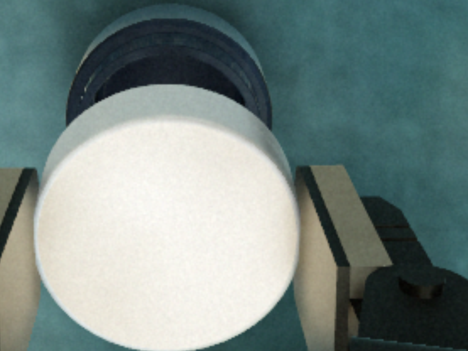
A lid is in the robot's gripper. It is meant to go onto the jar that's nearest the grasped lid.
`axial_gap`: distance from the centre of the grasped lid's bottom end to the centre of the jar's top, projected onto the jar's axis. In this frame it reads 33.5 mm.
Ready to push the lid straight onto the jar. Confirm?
Not yet. Swing the lid's tail end 9° closer to the camera, pivoting on its leading end. Then guide it straight on.
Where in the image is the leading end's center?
(167, 200)
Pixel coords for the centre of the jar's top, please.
(168, 136)
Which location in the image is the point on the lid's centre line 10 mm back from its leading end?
(167, 233)
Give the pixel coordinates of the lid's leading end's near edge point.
(173, 83)
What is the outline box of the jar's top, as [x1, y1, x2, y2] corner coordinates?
[74, 44, 262, 225]
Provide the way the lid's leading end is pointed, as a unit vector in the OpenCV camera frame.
[-0.01, -0.33, 0.94]
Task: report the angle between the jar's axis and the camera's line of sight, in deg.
17°
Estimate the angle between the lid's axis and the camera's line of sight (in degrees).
29°
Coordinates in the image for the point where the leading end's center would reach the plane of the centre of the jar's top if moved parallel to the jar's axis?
(169, 138)
